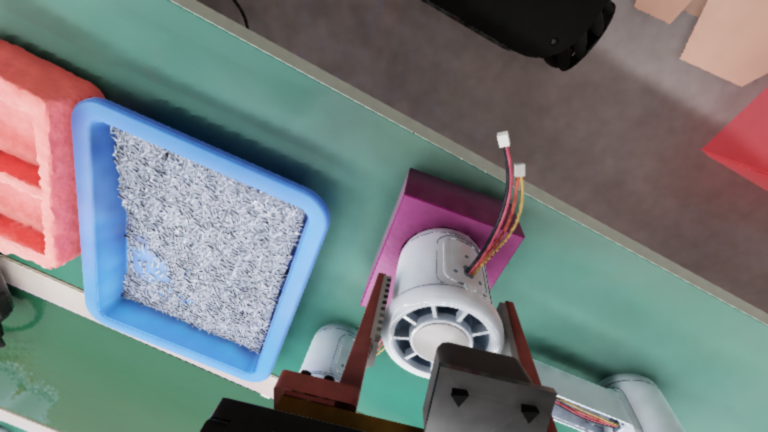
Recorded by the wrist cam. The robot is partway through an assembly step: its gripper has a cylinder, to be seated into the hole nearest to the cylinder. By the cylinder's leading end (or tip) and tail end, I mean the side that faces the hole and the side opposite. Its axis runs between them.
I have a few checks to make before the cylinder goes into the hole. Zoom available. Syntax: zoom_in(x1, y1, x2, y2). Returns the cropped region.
zoom_in(360, 180, 540, 360)
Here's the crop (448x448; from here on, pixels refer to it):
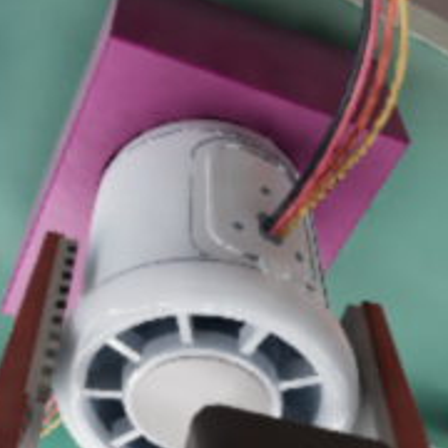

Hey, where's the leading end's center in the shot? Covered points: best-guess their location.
(200, 200)

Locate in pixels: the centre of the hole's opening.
(198, 207)

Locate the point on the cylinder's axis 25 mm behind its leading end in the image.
(200, 267)

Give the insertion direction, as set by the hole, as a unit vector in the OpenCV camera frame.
[0.15, -0.48, 0.87]

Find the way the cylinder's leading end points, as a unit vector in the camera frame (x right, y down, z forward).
[0.14, -0.48, 0.87]

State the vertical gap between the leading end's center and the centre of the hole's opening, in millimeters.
1.0

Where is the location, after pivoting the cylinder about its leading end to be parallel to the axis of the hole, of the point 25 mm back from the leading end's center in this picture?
(200, 266)

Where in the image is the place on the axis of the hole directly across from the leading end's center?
(198, 209)

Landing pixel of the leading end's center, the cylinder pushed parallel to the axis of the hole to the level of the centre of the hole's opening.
(200, 197)

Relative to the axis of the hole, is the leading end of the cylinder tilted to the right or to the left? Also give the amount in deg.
0°

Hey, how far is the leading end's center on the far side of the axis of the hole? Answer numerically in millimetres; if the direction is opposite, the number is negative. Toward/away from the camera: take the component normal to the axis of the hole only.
-2.8

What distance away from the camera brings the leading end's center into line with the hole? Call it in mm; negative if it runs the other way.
2.8

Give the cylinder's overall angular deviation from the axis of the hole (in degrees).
0
